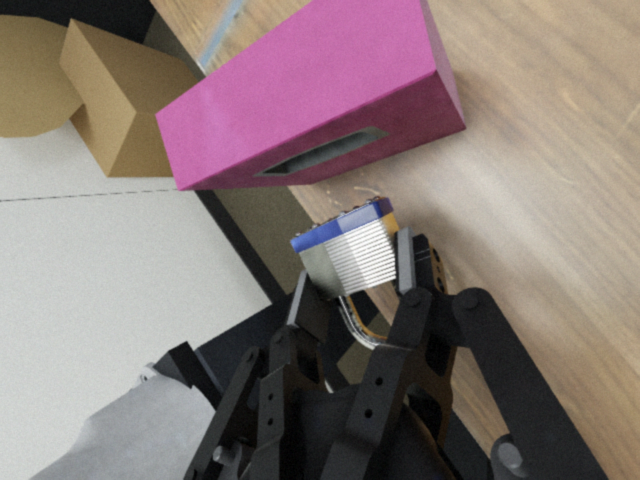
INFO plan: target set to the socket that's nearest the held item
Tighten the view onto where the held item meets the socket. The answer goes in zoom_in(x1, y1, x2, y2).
zoom_in(120, 70, 460, 410)
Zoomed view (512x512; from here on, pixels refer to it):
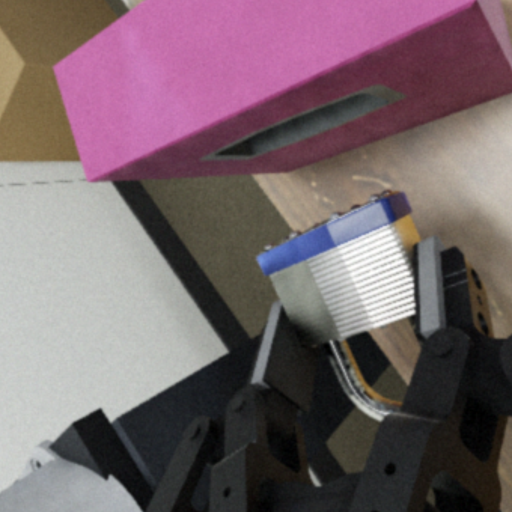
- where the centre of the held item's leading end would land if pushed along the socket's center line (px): (301, 131)
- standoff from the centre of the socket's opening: 29.9 mm
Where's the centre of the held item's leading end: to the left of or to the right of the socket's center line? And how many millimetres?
0.3 mm right
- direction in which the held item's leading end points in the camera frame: [-0.41, -0.91, -0.02]
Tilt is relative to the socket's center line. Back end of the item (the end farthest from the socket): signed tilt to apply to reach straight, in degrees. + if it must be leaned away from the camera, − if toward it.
1.6°
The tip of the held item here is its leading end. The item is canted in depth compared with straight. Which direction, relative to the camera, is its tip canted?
Away from the camera
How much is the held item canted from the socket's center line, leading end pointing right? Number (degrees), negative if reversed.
-8.7
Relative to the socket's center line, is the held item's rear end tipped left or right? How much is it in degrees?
8.7° right
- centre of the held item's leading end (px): (324, 218)
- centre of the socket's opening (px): (299, 129)
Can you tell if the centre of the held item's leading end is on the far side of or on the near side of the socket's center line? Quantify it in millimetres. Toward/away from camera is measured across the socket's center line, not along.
Unclear from this view: somewhere between 2.0 mm to the near side and 8.0 mm to the far side. A closer look or another angle would help.
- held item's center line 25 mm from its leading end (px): (354, 285)
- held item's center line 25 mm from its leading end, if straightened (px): (343, 288)
